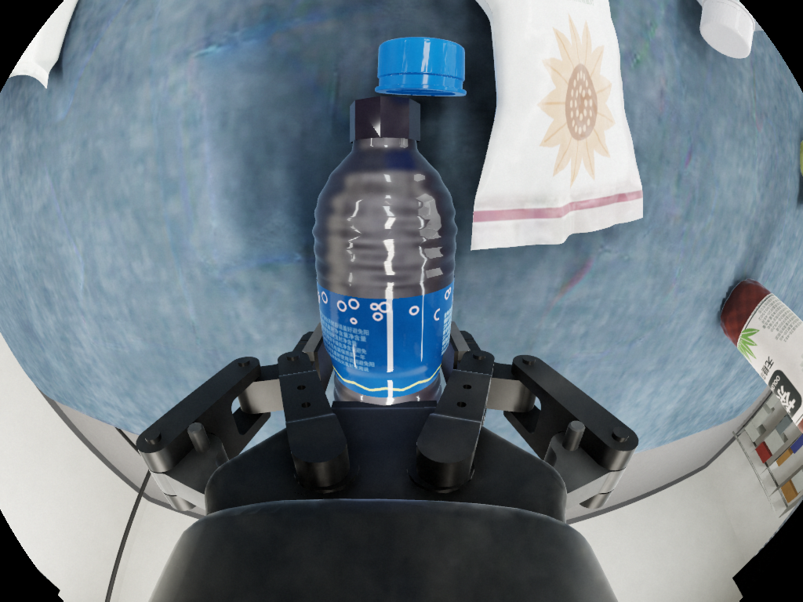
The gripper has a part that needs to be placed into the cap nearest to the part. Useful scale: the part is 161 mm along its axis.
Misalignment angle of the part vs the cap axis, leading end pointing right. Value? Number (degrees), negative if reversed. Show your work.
Leading end at (384, 104)
50 mm back along its center line: (385, 232)
If it were straight, that would be at (384, 226)
The difference has a component of 1.7 px right
At about 2.48 px/mm, that's 1.7 / 2.48 = 0.7 mm
Its rear end leans asin(0.7 / 50) = 1° that way, so its leading end points left
=> -1

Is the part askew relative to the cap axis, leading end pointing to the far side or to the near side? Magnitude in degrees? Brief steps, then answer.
Leading end at (384, 104)
50 mm back along its center line: (385, 232)
If it were straight, that would be at (384, 226)
The difference has a component of 8.0 px to the near side
At about 0.87 px/mm, that's 8.0 / 0.87 = 9.2 mm
Its rear end leans asin(9.2 / 50) = 11° that way, so its leading end points to the far side
=> 11° to the far side

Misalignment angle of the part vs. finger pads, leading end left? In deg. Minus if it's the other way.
0

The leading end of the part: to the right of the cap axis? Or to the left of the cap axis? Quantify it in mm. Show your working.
Leading end at (384, 104), cap at (420, 92)
Gap along the axis ≈ 4.7 mm
Pushed straight in, it lands at (384, 92)
Its miss has a component of 35.8 px left
Scale that way ≈ 2.75 px/mm
Offset = 35.8 / 2.75 = 13.0 mm
=> 13.0 mm left

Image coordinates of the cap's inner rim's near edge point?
(422, 89)

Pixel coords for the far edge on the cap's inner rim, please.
(418, 94)

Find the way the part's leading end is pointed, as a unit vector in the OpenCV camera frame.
[0.00, -0.92, -0.39]

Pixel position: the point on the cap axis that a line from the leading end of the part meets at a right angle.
(420, 104)
